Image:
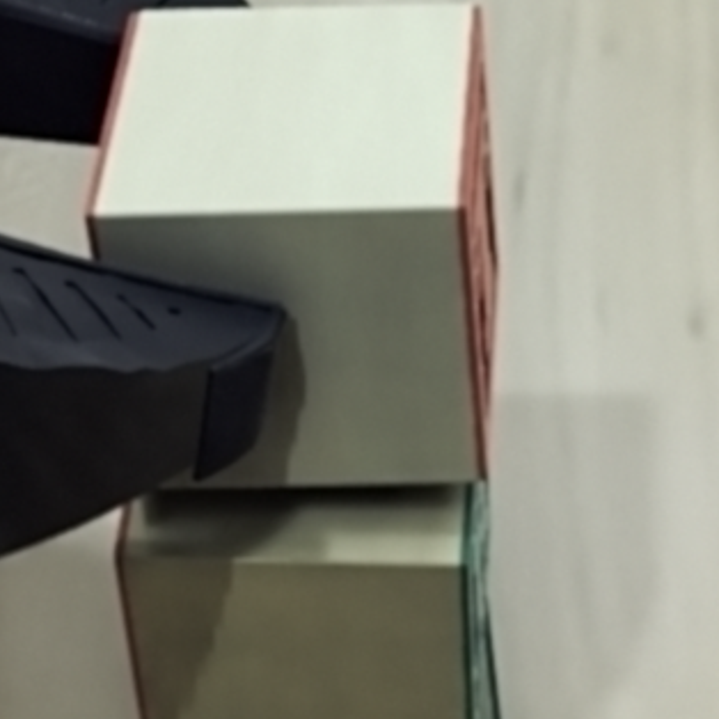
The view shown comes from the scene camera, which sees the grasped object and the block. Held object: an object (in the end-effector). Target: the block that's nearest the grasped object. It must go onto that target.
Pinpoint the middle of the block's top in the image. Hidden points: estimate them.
(306, 433)
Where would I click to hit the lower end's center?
(323, 376)
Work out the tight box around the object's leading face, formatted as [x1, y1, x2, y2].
[131, 270, 500, 490]
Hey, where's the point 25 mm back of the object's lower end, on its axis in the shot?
(295, 144)
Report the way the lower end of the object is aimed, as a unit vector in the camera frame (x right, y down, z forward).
[0.03, 0.77, 0.63]
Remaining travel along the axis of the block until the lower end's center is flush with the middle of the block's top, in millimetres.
3 mm
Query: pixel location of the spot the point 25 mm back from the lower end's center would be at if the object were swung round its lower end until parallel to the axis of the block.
(306, 164)
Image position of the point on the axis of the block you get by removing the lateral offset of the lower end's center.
(304, 409)
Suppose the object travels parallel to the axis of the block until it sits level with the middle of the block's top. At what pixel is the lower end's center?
(325, 400)
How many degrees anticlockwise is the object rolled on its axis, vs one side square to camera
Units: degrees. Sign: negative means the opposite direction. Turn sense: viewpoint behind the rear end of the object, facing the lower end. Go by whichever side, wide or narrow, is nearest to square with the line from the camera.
-8.9
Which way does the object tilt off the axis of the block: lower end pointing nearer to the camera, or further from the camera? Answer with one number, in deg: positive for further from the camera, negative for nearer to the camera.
-6.5
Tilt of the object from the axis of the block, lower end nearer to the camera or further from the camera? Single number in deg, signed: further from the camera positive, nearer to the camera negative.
-6.5
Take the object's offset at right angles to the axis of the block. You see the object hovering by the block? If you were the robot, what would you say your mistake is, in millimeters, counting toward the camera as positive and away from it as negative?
-4 mm
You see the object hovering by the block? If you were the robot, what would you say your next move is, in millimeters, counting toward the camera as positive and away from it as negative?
+4 mm
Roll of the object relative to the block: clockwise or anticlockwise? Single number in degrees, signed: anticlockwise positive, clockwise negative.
0.9
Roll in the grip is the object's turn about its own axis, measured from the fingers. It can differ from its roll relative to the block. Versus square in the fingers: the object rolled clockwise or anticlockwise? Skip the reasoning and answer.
clockwise
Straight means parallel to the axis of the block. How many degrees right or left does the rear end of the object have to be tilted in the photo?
1.7° right.
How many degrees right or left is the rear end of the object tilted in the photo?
1.7° left.
